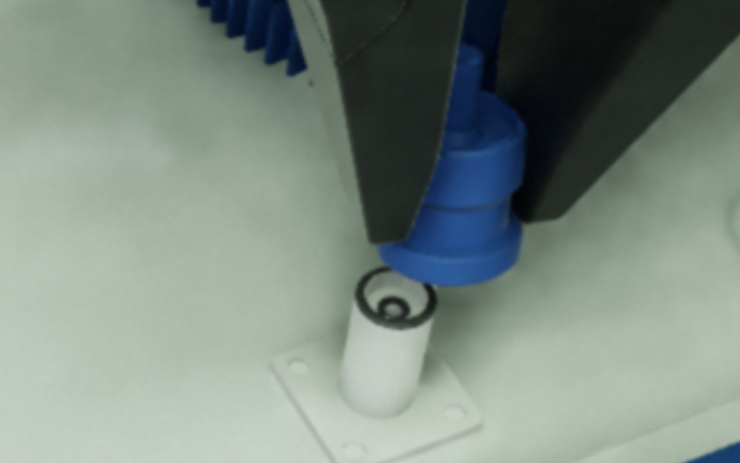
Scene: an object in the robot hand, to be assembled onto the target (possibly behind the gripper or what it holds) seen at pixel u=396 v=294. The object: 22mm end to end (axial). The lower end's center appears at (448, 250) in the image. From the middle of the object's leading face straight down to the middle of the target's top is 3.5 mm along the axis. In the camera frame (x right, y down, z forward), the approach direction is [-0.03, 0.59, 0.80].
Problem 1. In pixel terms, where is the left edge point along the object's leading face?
(375, 243)

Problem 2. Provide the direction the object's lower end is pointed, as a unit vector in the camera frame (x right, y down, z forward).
[0.04, 0.80, 0.60]

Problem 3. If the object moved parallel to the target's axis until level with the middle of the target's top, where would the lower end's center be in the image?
(442, 272)

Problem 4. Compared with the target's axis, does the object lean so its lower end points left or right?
right

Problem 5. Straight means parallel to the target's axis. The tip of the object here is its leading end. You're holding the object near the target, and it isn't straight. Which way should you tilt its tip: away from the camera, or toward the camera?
away

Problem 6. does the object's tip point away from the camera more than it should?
no

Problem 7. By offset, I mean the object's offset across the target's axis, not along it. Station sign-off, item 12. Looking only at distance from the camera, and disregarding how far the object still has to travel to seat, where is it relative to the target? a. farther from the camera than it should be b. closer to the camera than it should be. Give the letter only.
a
